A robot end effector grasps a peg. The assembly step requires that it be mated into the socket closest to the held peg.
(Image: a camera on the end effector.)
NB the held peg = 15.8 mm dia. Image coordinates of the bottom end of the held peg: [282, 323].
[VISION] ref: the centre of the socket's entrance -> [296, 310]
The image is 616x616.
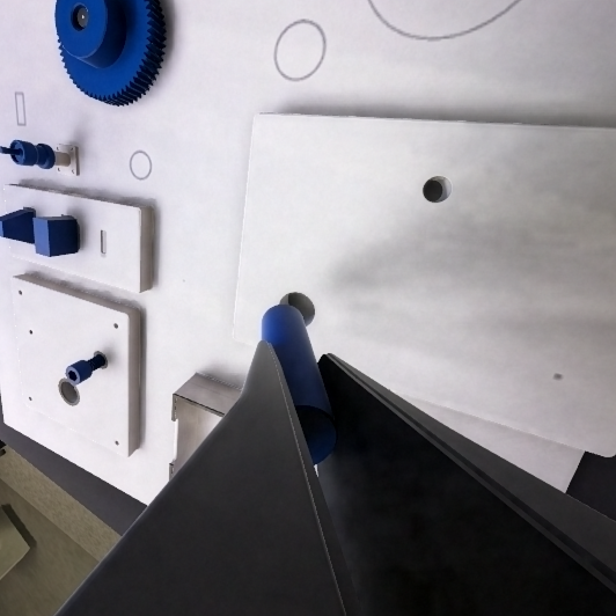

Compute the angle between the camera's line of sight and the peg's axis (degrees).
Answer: 28°
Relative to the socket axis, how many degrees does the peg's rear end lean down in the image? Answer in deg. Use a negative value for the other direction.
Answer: 4
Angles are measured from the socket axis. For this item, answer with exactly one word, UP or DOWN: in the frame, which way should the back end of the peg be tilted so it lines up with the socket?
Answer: UP
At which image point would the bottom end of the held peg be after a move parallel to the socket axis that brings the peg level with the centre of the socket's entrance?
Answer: [298, 303]
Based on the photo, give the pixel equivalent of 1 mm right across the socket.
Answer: 2.2
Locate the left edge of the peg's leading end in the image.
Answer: [261, 324]
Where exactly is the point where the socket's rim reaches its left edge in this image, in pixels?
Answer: [278, 308]
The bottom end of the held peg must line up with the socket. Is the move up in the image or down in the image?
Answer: Down
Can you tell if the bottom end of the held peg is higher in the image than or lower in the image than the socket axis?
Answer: Higher
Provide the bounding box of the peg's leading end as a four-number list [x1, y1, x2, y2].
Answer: [261, 303, 303, 342]
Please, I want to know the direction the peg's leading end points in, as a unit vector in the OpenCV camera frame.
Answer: [-0.07, -0.25, 0.97]
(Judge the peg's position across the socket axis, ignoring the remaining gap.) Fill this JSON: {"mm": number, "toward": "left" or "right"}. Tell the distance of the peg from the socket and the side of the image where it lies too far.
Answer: {"mm": 0.9, "toward": "right"}
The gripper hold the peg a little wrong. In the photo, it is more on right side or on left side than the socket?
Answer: Right side
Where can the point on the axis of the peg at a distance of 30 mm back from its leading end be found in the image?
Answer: [290, 376]
